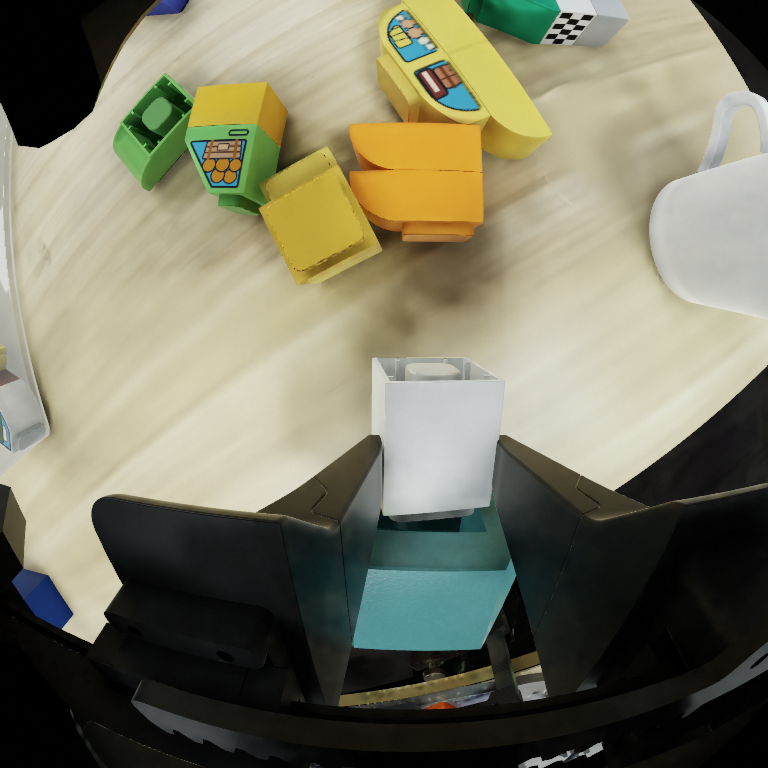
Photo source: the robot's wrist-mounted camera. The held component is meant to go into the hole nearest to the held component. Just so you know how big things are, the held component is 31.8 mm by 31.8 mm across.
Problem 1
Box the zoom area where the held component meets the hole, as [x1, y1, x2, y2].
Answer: [290, 280, 580, 570]
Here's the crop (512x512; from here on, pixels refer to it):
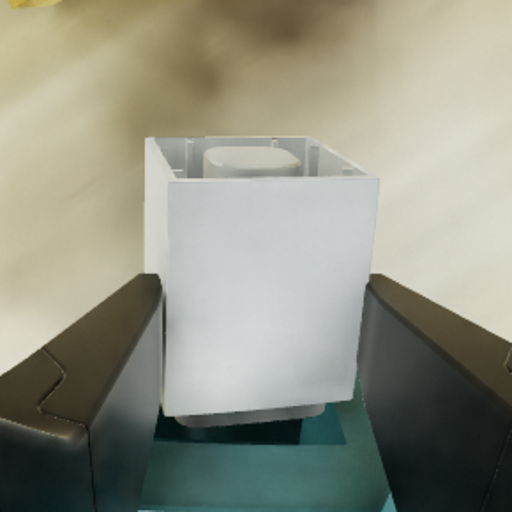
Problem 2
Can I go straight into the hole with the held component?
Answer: No. Twist the held component 9° clockwise, as seen from its rear end. Then push it straight in.
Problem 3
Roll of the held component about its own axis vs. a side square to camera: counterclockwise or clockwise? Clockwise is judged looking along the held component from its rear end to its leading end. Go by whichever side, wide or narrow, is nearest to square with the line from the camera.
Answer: Counterclockwise
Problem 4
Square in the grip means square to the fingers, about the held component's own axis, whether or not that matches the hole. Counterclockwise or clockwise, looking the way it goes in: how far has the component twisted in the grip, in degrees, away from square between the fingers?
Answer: counterclockwise, 10 degrees
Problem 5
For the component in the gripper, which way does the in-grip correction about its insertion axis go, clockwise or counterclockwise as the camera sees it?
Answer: clockwise
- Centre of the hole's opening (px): x=236, y=387
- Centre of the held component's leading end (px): x=238, y=384
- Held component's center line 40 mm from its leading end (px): x=251, y=173
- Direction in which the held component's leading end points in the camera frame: [-0.02, 0.97, 0.26]
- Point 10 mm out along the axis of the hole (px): x=241, y=341
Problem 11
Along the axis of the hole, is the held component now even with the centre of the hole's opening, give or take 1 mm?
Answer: Yes
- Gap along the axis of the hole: 1.0 mm
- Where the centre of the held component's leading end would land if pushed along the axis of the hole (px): x=238, y=388
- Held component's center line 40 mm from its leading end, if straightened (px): x=257, y=174
